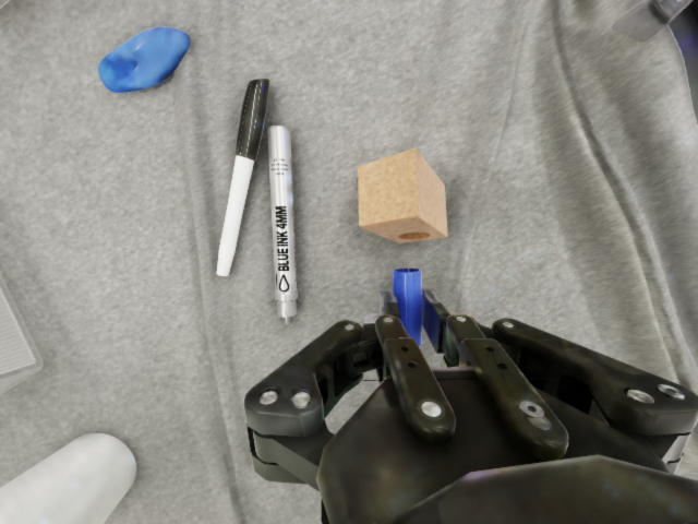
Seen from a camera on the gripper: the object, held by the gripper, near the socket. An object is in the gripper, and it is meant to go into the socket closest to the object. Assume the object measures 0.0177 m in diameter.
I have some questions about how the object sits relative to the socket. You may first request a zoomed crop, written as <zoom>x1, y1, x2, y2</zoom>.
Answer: <zoom>330, 210, 500, 380</zoom>
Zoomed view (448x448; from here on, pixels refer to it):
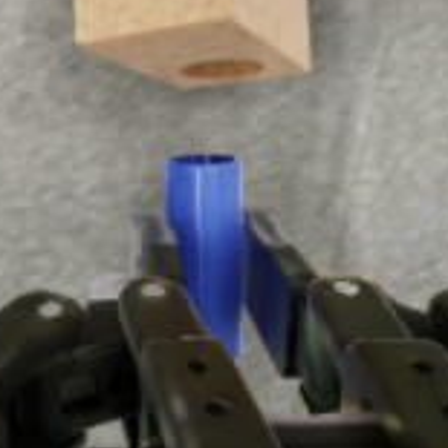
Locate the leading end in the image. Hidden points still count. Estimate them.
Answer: (202, 159)
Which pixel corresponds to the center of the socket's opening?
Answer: (220, 69)
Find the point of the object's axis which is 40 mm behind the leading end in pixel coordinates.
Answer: (205, 325)
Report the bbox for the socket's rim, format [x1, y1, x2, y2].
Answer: [177, 59, 264, 78]
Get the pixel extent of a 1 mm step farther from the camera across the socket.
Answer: 1.0
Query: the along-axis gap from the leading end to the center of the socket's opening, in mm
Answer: 20 mm
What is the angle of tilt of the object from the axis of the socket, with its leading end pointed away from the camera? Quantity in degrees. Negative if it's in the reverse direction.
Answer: -14
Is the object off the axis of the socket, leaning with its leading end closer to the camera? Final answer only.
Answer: Yes
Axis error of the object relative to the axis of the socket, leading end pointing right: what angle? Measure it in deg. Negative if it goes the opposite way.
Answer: 1
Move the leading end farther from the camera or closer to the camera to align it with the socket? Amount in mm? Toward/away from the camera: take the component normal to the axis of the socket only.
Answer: Hard to tell from this view: somewhere between 9 mm closer and 4 mm farther. I'd look again from closer, or from another side.
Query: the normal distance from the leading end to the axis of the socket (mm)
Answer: 5 mm
